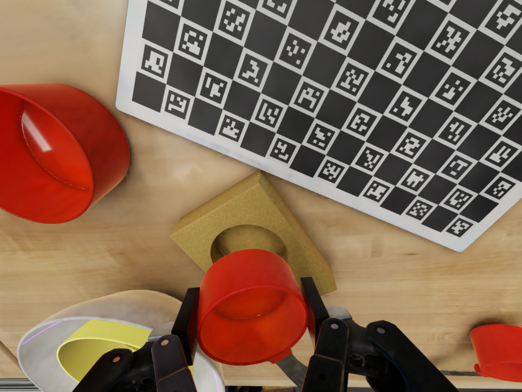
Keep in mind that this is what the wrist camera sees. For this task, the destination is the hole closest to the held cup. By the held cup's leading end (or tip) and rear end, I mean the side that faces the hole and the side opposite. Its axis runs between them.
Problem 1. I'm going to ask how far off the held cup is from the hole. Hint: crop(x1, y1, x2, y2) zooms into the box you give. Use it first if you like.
crop(120, 152, 360, 392)
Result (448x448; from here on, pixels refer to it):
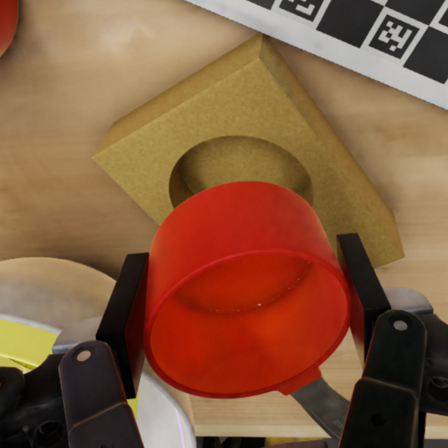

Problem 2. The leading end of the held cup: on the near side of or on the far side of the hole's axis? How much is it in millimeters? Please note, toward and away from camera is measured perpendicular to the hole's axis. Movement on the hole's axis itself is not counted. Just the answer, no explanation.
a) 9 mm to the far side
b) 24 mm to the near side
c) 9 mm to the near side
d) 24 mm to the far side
c

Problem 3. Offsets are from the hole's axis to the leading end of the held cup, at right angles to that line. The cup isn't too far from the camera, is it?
No, it isn't.
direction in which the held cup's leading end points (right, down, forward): [-0.19, -0.42, 0.89]
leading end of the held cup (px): (237, 247)

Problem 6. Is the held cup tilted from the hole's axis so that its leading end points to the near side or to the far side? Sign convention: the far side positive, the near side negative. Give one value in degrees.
5

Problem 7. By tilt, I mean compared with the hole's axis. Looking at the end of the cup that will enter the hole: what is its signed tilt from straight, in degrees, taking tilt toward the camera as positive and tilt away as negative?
-5°

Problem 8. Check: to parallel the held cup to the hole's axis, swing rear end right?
no

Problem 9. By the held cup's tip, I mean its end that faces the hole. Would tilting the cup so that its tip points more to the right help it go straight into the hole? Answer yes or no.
yes

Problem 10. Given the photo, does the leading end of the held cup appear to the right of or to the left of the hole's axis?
right

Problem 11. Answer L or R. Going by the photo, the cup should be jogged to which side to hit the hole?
L
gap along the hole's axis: 36 mm
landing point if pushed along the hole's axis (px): (247, 180)
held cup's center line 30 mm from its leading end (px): (251, 321)
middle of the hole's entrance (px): (240, 195)
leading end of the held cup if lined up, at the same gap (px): (230, 263)
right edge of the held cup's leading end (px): (317, 244)
